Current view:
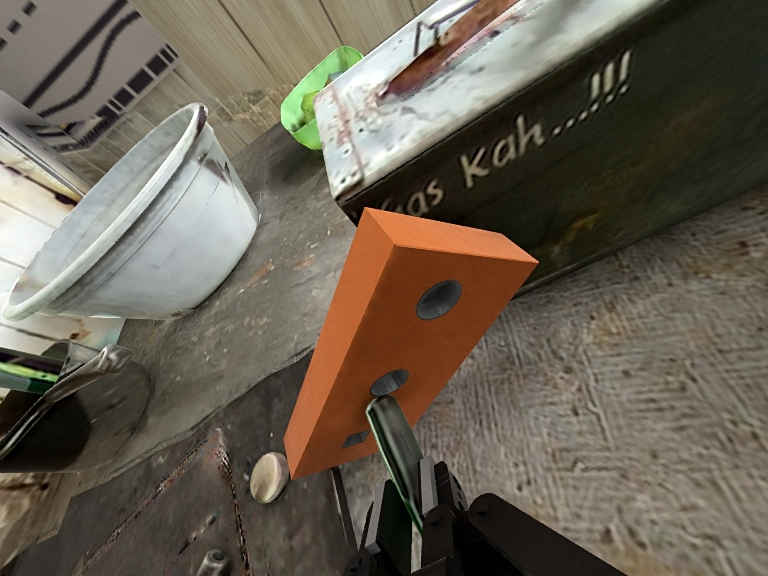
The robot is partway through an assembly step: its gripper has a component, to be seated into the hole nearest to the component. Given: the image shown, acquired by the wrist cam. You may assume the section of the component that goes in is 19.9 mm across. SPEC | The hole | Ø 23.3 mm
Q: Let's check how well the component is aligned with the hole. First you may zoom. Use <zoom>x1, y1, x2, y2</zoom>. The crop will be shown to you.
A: <zoom>280, 340, 490, 550</zoom>
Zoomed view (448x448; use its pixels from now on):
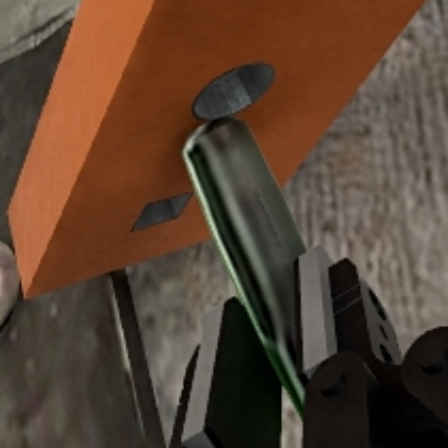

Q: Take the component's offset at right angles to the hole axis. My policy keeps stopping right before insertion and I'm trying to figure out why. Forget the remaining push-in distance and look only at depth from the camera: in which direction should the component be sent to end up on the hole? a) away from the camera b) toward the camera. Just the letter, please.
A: b

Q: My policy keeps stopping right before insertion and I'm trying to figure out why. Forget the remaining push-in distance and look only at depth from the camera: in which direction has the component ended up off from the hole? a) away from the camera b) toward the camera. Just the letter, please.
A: a

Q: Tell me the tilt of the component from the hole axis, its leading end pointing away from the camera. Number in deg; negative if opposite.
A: -12.0

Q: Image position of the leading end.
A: (209, 128)

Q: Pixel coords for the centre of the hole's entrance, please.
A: (234, 92)

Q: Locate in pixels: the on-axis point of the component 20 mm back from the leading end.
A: (241, 200)

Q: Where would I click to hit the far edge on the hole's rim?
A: (241, 109)

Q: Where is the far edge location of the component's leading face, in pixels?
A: (212, 133)

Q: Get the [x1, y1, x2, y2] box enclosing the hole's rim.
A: [194, 65, 272, 118]

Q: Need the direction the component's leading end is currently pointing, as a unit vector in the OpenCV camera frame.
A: [-0.43, -0.75, 0.50]

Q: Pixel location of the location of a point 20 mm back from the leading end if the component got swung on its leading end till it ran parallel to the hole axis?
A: (240, 197)

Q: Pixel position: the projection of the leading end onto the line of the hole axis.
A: (239, 103)

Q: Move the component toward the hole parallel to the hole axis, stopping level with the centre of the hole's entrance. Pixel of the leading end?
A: (204, 117)

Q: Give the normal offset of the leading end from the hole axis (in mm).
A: 11.4

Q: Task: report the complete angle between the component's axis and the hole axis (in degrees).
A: 12.0
